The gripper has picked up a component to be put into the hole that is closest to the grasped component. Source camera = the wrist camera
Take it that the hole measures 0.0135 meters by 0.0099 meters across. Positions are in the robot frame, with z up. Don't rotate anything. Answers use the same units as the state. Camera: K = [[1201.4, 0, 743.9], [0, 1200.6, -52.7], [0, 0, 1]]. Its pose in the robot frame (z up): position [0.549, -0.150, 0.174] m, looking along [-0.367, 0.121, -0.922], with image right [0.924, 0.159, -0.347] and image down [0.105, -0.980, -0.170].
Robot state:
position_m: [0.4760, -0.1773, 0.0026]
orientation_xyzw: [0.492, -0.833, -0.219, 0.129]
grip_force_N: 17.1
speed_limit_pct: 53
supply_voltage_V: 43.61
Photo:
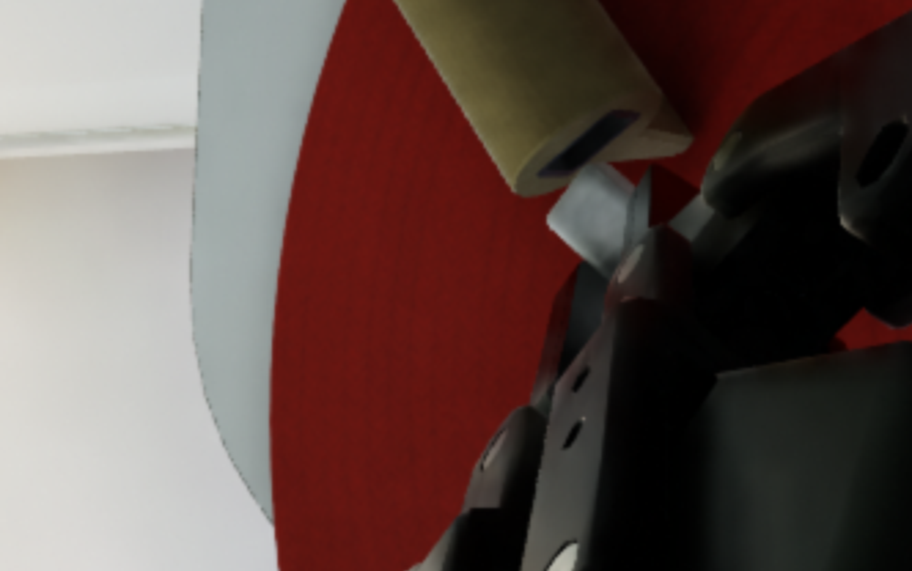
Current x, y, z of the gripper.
[0.4760, -0.1773, 0.0026]
